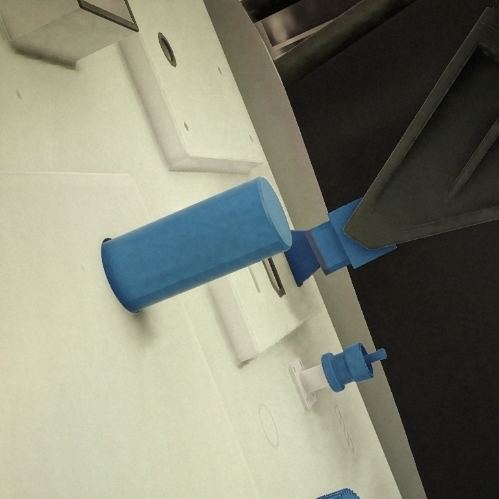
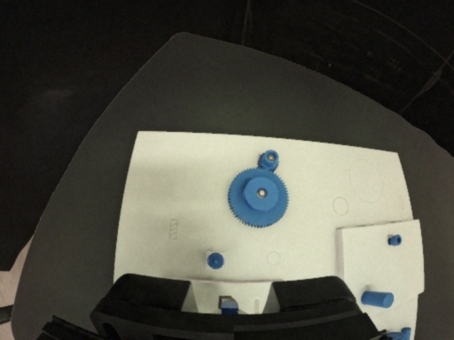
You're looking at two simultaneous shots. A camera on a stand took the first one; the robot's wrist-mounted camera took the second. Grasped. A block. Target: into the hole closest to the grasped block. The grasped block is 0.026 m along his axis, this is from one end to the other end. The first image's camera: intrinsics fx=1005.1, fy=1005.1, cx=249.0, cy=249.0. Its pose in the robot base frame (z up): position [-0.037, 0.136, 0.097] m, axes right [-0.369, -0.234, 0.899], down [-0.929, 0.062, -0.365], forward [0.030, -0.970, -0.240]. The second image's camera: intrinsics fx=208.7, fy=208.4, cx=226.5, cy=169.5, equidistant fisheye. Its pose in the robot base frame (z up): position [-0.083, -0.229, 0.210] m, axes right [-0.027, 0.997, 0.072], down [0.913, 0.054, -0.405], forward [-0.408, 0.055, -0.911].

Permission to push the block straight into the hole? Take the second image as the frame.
No. Tilt the block's rear end 4.6 degrees to the right and 4.2 degrees toward the top of the picture, pivoting on its leading end. Shift the block 2 mm toward the bottom of the picture. Then push it straight in.
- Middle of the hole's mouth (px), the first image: x=269, y=265
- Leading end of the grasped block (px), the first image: x=315, y=253
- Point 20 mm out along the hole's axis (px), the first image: x=320, y=245
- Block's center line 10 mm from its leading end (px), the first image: x=341, y=241
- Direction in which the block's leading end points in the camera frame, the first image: [-0.88, 0.44, 0.16]
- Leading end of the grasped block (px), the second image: x=229, y=310
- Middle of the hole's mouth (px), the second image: x=227, y=307
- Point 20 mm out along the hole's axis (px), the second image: x=228, y=313
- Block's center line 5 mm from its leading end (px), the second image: x=229, y=312
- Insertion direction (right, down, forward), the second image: [-0.07, 0.41, 0.91]
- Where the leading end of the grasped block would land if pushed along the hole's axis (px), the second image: x=227, y=305
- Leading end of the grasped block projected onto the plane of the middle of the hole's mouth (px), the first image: x=271, y=271

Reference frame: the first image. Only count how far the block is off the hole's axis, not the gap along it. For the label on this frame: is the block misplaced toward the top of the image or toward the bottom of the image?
Bottom

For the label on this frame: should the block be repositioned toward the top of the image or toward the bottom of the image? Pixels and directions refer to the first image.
Top
